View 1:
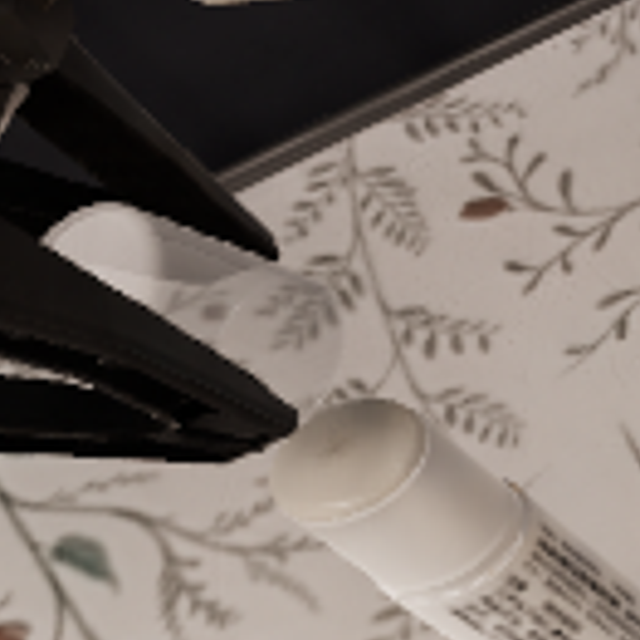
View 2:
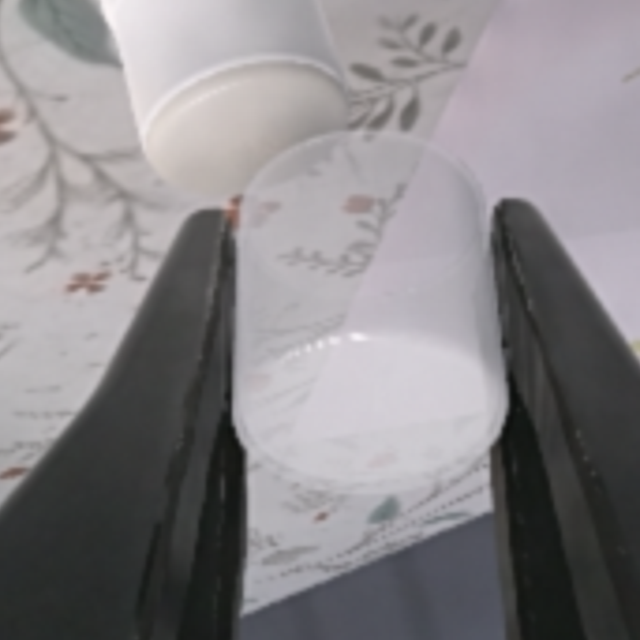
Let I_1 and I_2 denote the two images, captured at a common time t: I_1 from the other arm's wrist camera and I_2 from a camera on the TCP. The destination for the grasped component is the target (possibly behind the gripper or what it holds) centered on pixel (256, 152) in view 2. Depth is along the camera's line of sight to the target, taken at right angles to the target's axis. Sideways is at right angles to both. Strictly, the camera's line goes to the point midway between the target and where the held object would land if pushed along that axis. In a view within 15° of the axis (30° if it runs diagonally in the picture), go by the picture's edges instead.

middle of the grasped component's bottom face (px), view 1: (278,356)
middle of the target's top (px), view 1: (332,446)
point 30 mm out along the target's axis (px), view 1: (156,312)
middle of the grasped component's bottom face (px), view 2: (362,219)
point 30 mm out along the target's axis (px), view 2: (329,406)
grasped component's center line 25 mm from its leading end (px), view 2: (370,419)
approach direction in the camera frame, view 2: [-0.29, -0.78, 0.55]
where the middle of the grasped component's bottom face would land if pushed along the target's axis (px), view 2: (334,134)
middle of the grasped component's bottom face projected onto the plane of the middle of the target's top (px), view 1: (338,404)
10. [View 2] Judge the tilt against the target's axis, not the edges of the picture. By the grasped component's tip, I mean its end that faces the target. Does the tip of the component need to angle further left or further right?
Further left
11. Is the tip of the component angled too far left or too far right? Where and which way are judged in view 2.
Too far right
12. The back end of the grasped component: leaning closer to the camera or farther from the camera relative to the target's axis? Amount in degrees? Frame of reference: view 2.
closer, 16°
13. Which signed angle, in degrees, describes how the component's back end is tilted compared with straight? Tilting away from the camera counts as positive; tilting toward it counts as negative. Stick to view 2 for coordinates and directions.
-16°
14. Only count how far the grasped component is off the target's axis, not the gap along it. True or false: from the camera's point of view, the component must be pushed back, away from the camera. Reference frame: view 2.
False
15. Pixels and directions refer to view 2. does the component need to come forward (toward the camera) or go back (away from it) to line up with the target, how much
forward, 1.1 mm
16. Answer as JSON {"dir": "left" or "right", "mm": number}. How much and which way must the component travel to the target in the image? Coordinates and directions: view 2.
{"dir": "left", "mm": 8.7}
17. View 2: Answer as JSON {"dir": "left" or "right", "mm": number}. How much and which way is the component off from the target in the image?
{"dir": "right", "mm": 8.7}
